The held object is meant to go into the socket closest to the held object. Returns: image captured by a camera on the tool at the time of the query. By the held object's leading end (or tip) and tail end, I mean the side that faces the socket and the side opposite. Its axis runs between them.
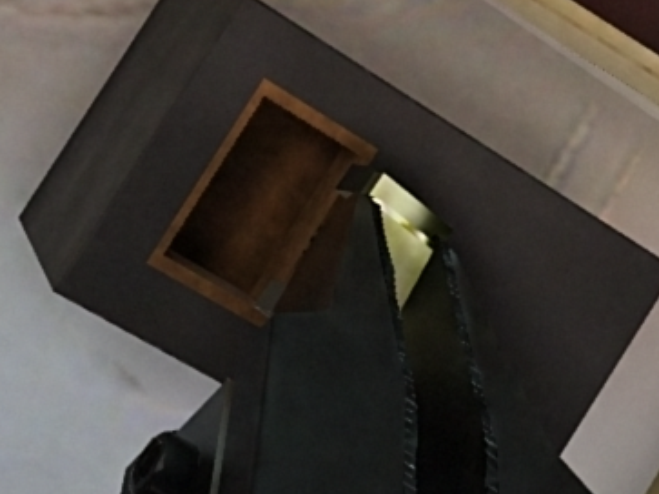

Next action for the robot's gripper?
Tilt the held object's tail end 7 degrees left and 9 degrees down in the image, pivoting on its leading end. Roll it 7 degrees counterclockwise, as seen from its tail end. Shift the held object 6.7 mm left and 5.9 mm up in the image. Then guide it straight in.
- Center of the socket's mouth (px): (264, 205)
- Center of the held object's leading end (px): (336, 263)
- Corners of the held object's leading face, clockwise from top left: (346, 178), (408, 228), (326, 349), (261, 300)
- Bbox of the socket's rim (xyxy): [163, 95, 362, 312]
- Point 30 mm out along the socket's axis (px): (353, 292)
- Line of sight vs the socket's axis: 19 degrees
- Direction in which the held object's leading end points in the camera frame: [-0.42, 0.00, 0.91]
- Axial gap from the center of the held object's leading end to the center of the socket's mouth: 1.6 mm
